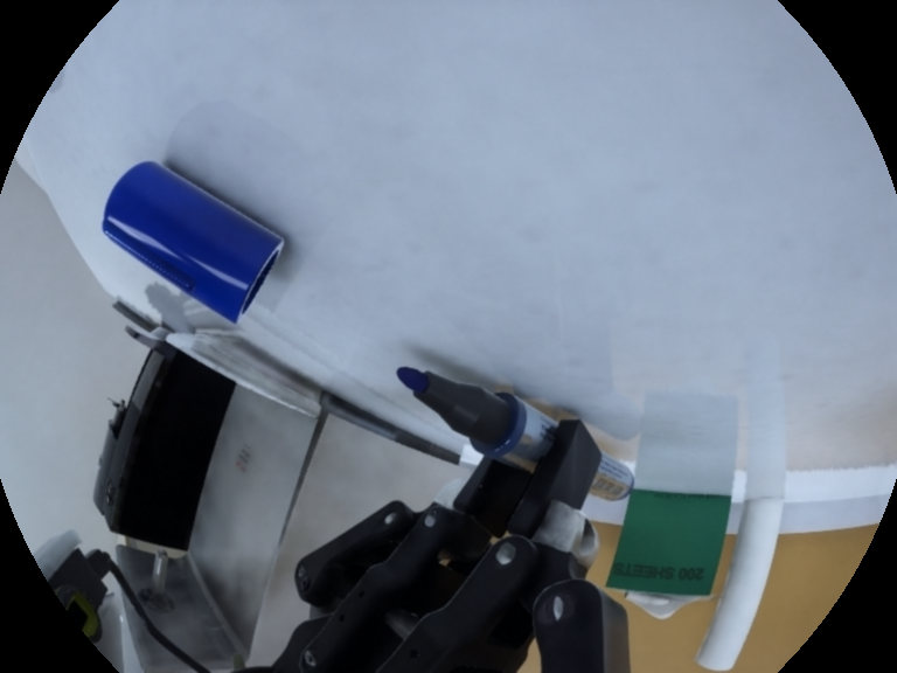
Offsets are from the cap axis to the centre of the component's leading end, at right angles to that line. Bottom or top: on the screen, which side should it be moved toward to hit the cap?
top
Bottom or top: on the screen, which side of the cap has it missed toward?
bottom
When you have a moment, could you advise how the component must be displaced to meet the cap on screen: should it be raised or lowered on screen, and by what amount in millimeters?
Raised, 1.9 mm
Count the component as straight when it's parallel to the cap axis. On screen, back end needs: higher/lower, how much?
Higher, 2°
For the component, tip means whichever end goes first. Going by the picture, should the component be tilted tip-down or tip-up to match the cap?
tip-down
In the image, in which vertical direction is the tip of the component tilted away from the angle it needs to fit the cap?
Up
